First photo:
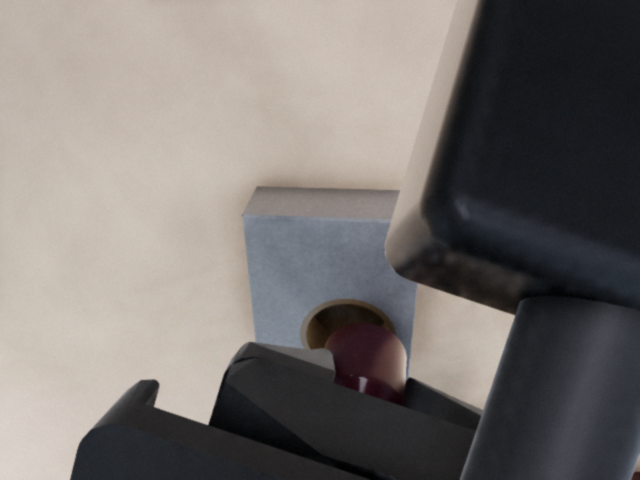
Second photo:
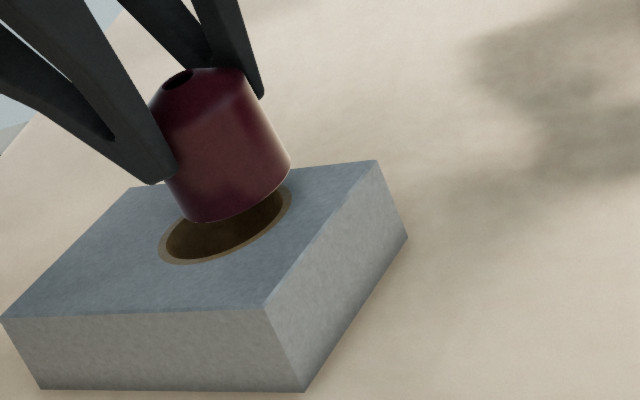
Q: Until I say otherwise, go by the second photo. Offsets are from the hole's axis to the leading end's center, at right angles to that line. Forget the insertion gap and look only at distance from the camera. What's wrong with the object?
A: Too far from the camera.
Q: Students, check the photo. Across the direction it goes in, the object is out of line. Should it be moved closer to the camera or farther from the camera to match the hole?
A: Closer
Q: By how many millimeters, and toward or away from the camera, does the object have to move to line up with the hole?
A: 3.0 mm toward the camera.
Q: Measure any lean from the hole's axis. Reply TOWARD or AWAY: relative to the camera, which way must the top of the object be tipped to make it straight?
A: AWAY
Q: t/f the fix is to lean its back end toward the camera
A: false
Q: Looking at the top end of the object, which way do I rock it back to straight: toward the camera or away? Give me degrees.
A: Away from the camera, 1.7°
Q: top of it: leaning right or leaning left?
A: left
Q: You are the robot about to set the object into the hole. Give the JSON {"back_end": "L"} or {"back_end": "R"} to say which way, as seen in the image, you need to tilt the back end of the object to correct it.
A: {"back_end": "R"}
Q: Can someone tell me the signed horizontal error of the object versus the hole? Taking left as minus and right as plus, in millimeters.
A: +6.6 mm
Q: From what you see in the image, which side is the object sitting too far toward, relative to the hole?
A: The right
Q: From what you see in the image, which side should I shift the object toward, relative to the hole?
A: The left
